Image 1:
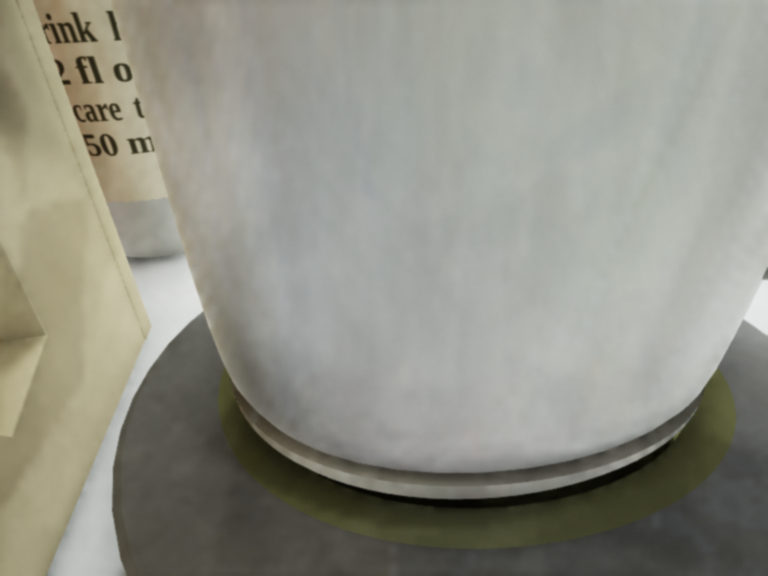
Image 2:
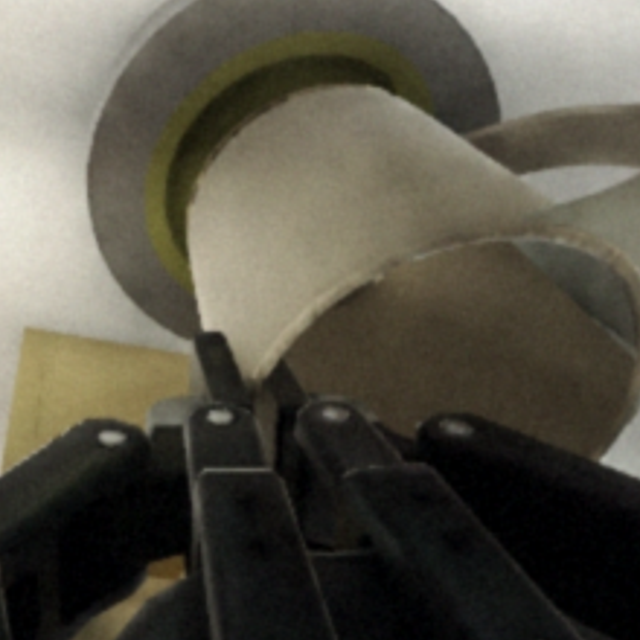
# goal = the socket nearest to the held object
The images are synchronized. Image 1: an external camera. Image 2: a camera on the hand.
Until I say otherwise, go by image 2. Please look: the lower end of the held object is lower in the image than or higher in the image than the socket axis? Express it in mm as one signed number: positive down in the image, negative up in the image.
5
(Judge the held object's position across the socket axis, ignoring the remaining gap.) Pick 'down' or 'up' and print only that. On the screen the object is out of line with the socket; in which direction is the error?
down
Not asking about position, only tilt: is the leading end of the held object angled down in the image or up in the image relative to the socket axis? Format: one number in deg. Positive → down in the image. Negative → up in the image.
-1
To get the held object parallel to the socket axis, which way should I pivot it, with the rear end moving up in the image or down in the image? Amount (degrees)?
1° up
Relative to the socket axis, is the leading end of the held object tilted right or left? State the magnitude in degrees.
1° left
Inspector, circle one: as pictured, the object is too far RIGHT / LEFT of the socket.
Right
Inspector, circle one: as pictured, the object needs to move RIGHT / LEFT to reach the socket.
Left
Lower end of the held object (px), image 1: (452, 331)
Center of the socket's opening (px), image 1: (458, 350)
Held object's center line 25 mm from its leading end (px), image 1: (454, 209)
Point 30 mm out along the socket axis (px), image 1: (464, 218)
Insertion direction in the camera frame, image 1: [0.05, 0.87, 0.50]
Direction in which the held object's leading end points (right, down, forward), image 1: [0.07, 0.86, 0.51]
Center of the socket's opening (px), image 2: (293, 186)
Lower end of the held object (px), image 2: (312, 210)
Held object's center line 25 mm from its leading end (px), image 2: (334, 246)
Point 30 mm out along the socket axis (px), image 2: (317, 224)
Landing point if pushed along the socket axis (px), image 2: (304, 199)
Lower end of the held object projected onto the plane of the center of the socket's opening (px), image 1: (450, 368)
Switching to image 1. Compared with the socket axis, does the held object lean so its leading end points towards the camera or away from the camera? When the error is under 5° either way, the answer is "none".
none
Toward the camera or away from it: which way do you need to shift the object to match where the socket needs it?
Away
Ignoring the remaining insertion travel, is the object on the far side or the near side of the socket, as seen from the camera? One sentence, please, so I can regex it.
It is on the near side.
